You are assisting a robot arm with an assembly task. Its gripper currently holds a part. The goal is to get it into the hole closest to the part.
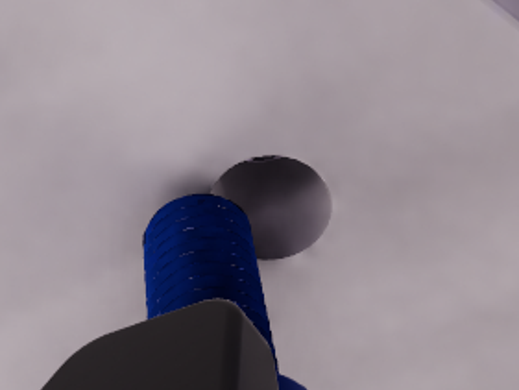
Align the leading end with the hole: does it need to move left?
no

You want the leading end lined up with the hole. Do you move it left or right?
right

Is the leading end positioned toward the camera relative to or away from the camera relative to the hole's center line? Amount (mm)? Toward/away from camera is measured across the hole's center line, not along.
away, 1 mm

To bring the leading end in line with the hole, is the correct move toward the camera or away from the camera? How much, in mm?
toward, 1 mm
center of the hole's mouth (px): (269, 210)
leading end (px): (197, 234)
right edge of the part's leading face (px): (252, 229)
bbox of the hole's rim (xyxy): [209, 159, 330, 259]
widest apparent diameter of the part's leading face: 109 px
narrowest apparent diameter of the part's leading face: 90 px
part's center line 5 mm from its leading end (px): (202, 278)
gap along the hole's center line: 1 mm
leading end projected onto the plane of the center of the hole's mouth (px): (197, 224)
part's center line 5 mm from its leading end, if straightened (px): (197, 278)
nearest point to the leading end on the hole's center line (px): (270, 220)
